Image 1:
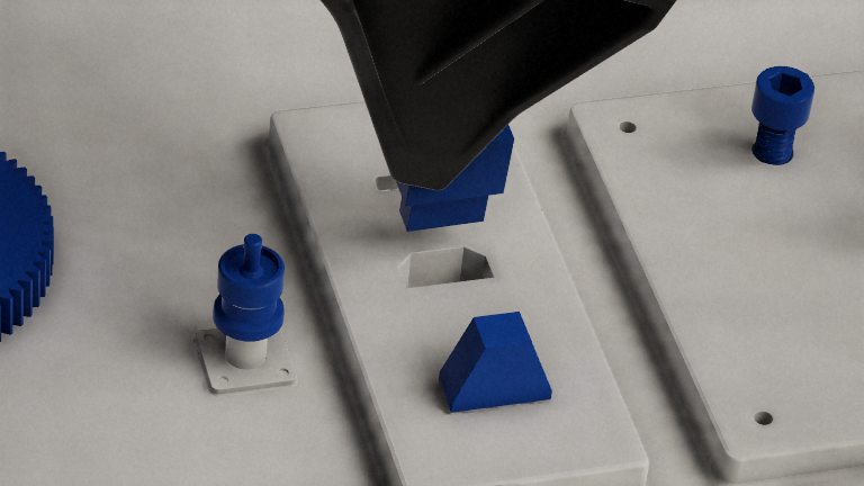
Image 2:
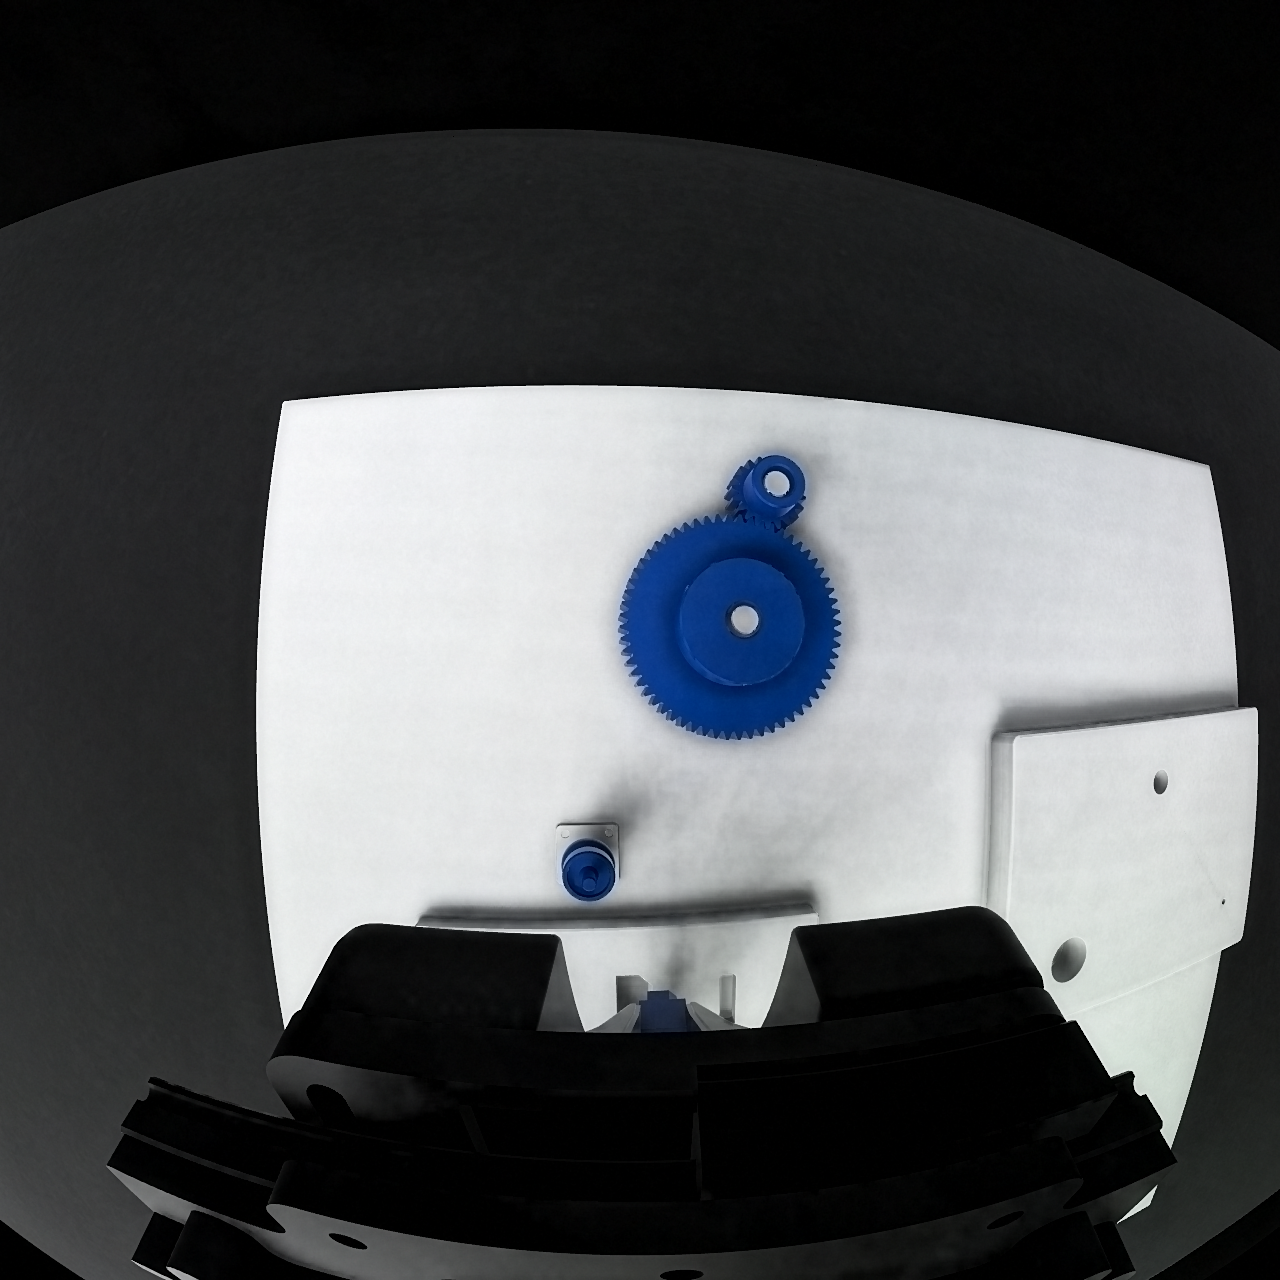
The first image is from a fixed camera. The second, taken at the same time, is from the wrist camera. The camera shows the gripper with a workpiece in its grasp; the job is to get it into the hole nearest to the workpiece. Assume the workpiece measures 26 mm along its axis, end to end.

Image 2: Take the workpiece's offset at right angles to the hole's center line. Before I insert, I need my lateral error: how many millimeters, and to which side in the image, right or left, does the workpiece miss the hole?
7.0 mm, right
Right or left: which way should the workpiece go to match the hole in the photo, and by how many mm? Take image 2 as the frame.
Left, 7.0 mm
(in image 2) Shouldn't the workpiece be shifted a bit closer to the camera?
Yes
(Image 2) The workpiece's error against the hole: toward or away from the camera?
Away
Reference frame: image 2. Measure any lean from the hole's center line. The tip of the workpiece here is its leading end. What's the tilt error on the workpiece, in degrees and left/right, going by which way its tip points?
5.9° right
